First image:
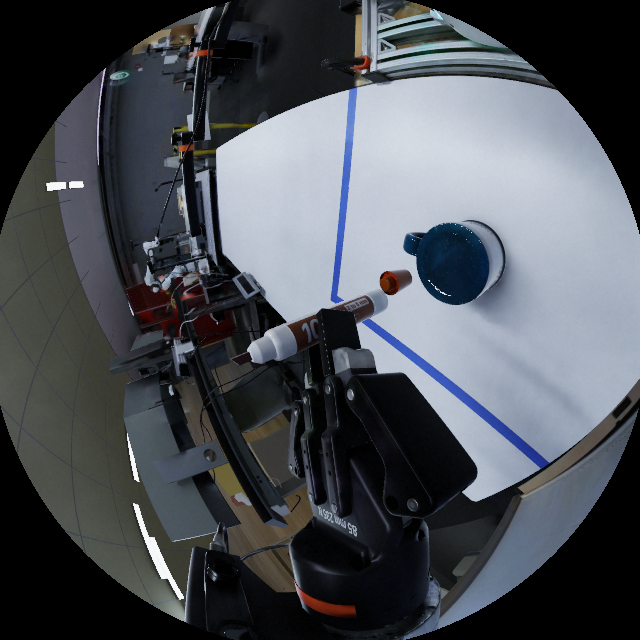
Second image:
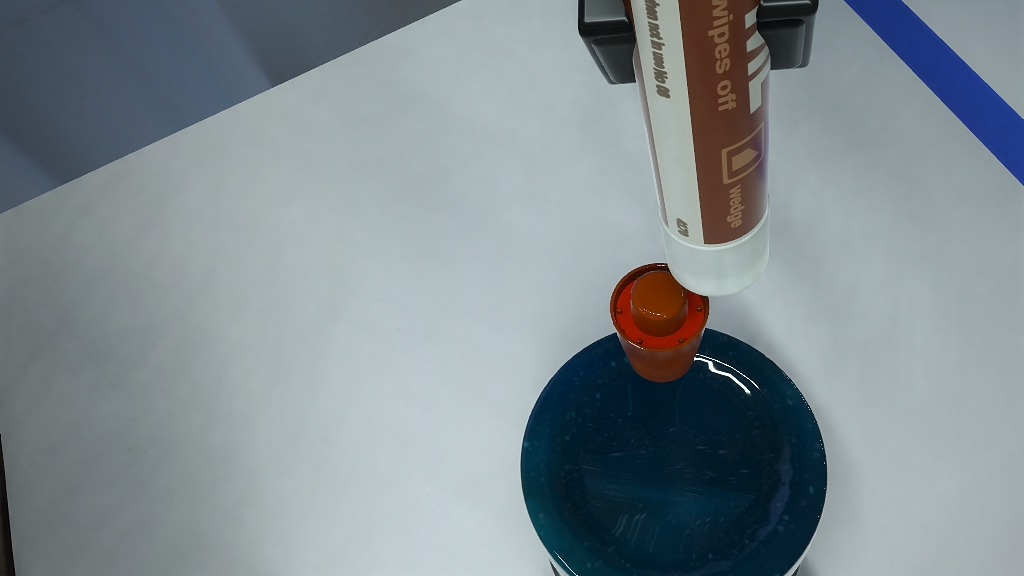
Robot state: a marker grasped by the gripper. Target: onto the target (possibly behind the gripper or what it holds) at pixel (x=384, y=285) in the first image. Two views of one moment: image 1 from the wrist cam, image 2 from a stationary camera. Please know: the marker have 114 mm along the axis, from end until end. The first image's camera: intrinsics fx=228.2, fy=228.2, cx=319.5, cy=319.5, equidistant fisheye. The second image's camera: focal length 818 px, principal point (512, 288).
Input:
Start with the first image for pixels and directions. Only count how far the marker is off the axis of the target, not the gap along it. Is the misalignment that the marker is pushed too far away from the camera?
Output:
Yes

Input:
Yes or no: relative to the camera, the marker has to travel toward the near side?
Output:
Yes

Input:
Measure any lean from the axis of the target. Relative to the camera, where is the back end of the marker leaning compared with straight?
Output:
Toward the camera

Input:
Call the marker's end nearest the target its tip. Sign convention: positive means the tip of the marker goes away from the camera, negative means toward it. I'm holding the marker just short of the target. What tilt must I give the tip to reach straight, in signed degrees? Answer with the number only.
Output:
-5

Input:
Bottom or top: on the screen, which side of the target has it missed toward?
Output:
bottom

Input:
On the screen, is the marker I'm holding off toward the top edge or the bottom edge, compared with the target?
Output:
bottom
